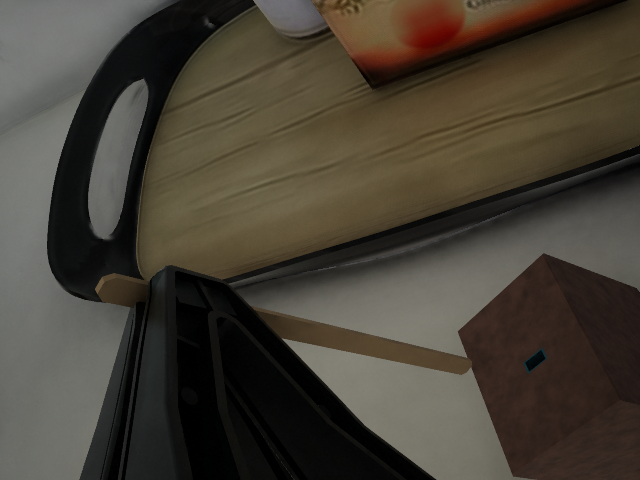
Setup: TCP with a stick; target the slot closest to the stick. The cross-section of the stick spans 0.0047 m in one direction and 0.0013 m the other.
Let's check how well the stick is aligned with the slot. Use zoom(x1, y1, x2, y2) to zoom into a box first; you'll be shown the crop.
zoom(360, 270, 570, 480)
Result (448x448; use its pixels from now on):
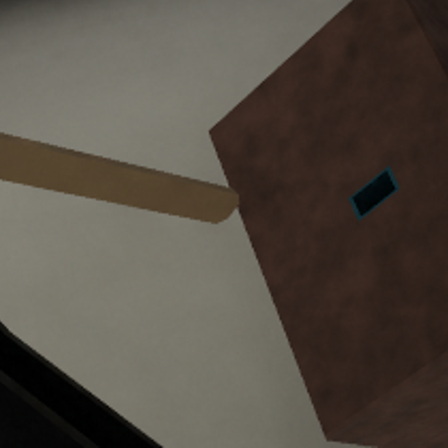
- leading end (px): (230, 207)
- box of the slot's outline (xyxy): [352, 170, 395, 216]
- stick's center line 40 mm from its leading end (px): (32, 163)
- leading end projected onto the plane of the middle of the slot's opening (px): (343, 234)

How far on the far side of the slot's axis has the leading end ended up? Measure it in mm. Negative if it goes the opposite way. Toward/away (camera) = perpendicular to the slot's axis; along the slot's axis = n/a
3

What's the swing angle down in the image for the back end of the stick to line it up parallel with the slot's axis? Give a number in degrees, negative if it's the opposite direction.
0

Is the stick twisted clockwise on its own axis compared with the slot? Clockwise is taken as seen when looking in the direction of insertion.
no

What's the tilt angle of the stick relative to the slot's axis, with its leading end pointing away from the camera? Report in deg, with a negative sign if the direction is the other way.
16

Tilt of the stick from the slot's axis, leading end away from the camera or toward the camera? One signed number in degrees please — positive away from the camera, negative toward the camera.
16

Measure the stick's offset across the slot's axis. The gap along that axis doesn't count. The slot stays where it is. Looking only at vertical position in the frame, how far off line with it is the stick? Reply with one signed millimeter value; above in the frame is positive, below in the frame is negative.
-6 mm

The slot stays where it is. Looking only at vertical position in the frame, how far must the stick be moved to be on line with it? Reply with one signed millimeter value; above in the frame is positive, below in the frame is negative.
+6 mm
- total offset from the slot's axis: 7 mm
